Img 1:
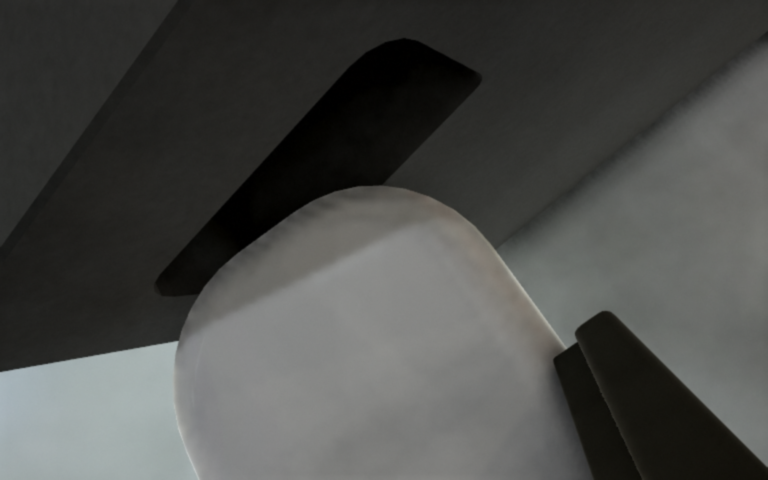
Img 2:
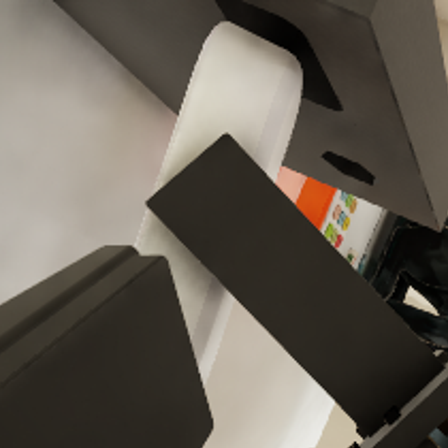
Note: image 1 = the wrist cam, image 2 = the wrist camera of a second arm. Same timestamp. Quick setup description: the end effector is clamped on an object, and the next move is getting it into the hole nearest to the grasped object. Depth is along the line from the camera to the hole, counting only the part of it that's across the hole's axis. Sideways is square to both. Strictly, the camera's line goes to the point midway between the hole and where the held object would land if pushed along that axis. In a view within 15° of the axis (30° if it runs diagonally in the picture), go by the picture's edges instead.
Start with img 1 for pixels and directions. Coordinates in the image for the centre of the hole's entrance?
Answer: x=317, y=188
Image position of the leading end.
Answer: x=291, y=246
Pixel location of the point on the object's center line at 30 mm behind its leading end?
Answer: x=412, y=454
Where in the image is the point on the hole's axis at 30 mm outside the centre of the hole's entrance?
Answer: x=449, y=396
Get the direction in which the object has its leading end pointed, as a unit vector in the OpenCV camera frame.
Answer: [-0.51, -0.78, 0.37]
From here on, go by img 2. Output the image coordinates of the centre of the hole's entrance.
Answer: x=282, y=58
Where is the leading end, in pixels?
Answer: x=265, y=50
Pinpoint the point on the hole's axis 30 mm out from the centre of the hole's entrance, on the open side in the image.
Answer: x=239, y=160
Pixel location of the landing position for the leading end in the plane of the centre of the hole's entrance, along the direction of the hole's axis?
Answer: x=270, y=39
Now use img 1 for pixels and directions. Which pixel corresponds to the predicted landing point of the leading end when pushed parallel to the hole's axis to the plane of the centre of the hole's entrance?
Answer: x=280, y=228
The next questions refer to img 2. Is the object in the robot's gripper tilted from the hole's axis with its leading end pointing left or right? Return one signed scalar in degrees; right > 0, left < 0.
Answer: -3.8
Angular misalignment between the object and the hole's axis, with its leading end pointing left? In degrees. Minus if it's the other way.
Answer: 3.8
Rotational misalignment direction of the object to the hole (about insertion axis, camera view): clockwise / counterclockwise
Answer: clockwise
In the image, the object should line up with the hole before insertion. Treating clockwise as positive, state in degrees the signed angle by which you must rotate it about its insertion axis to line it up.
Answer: -20.0°
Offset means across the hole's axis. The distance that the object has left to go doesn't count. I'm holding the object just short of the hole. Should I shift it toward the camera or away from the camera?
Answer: I should shift it away from the camera.
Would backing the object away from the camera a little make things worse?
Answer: No
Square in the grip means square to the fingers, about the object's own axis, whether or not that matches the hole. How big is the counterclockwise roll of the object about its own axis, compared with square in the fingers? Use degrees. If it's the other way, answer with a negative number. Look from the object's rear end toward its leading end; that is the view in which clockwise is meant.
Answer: -7.5
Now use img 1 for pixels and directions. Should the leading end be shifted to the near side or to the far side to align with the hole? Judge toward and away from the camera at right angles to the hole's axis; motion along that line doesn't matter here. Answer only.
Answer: Near side
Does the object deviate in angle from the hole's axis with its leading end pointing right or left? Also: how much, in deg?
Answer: Right, 0.4 degrees
